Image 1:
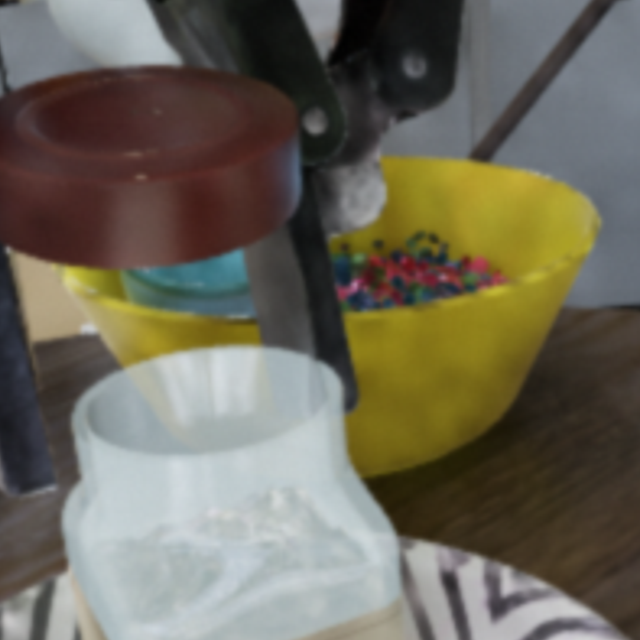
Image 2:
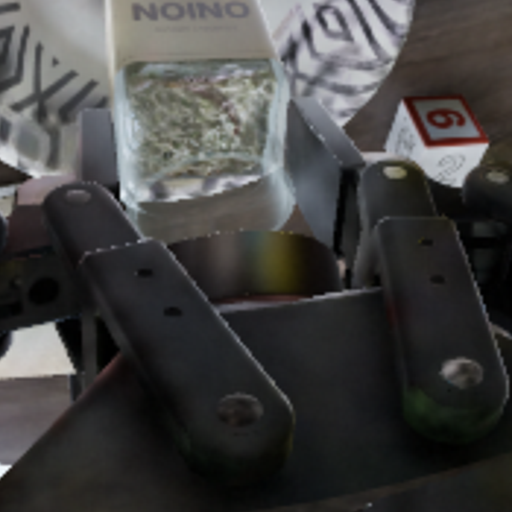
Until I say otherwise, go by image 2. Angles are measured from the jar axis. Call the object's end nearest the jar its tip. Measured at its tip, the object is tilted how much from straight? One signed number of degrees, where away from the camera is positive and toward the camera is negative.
-9°

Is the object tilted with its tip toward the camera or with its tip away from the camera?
It's tilted 9° with its tip toward the camera.

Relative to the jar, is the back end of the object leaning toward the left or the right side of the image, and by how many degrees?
Toward the left side, 3 degrees

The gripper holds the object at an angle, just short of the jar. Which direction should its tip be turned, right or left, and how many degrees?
Left, 3 degrees

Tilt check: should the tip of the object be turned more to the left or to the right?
left

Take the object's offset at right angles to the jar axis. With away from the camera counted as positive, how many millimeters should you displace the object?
10.9 mm

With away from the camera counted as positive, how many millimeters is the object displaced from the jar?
-10.9 mm
